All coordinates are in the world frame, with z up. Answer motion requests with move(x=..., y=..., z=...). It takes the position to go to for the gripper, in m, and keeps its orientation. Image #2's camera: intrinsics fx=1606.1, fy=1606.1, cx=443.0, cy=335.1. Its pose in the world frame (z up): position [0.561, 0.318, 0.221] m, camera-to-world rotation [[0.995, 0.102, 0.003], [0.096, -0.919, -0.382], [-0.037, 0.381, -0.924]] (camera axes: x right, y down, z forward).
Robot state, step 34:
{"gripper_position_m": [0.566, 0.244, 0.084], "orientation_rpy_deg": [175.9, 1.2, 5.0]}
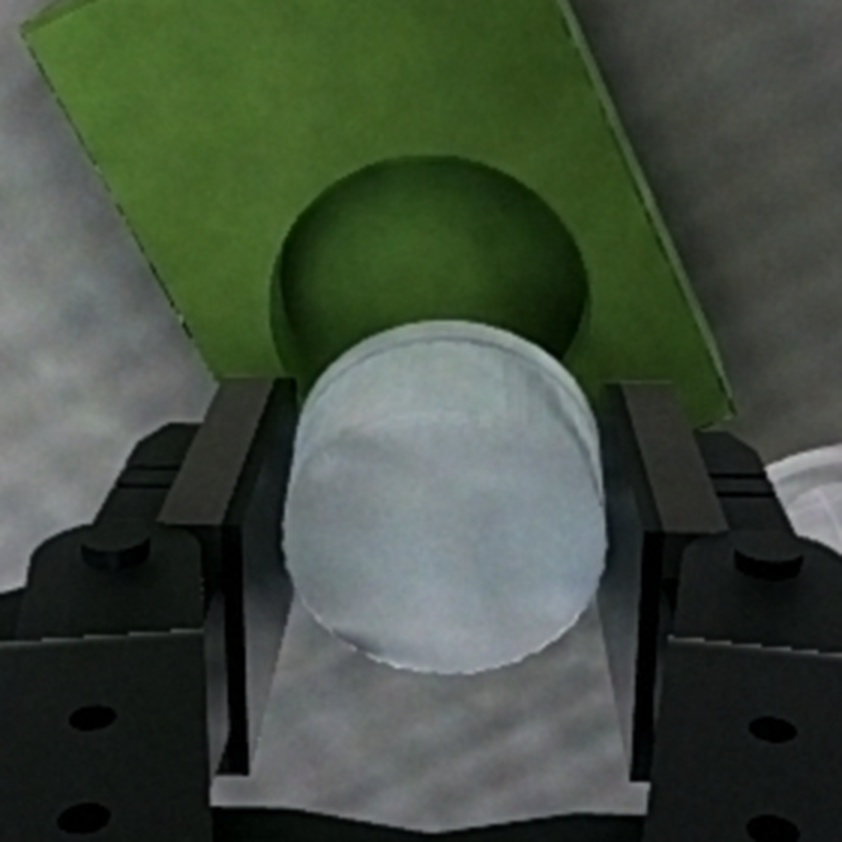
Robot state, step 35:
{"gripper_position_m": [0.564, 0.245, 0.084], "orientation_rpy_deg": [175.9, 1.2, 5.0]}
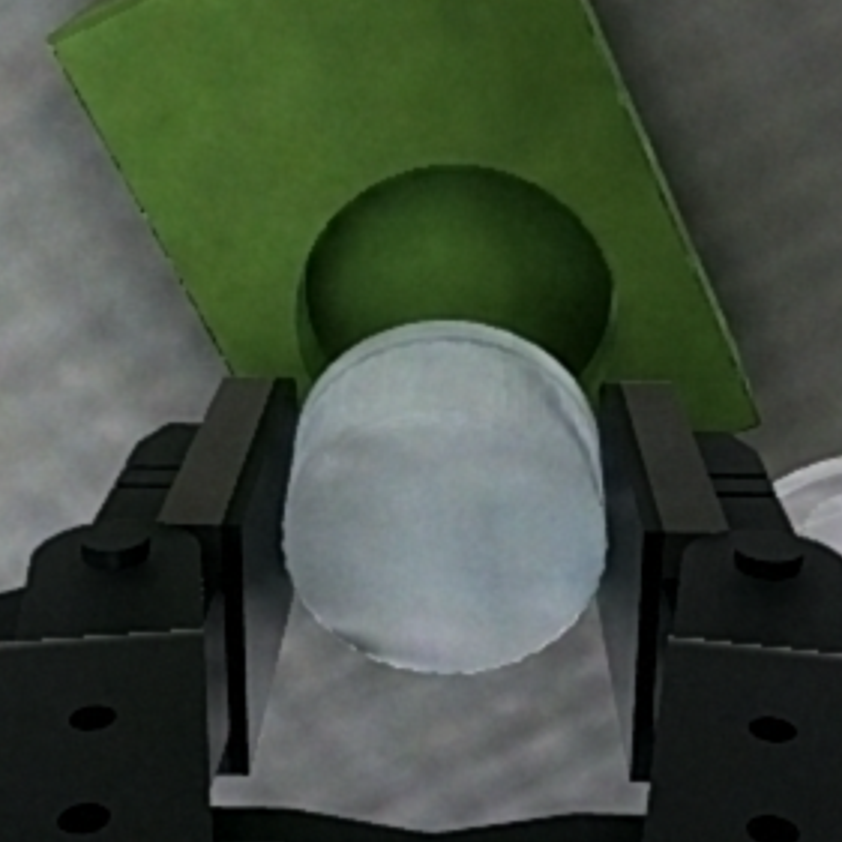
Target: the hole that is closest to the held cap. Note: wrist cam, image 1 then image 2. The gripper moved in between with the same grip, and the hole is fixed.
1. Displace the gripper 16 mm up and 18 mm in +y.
move(x=0.564, y=0.263, z=0.100)
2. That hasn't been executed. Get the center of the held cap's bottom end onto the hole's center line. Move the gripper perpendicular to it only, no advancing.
move(x=0.564, y=0.251, z=0.084)
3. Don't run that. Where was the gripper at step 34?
[0.566, 0.244, 0.084]
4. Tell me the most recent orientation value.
[175.9, 1.2, 5.0]
